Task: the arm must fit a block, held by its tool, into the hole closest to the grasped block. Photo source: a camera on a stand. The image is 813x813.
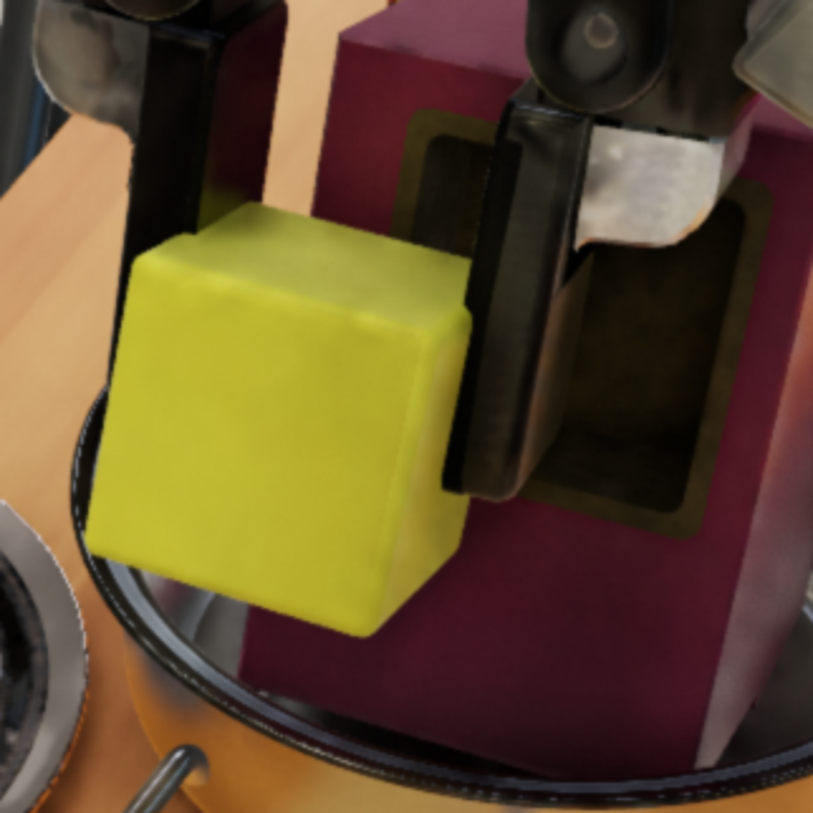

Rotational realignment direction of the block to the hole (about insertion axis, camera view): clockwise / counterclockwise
counterclockwise

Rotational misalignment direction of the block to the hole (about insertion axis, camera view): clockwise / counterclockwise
clockwise

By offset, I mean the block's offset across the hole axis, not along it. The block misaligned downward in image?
Yes

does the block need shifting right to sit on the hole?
yes

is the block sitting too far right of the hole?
no

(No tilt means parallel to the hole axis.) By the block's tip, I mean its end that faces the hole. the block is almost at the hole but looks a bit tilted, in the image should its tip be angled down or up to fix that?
its tip should be angled up.

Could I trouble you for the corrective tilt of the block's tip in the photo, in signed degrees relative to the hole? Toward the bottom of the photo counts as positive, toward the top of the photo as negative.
-3°
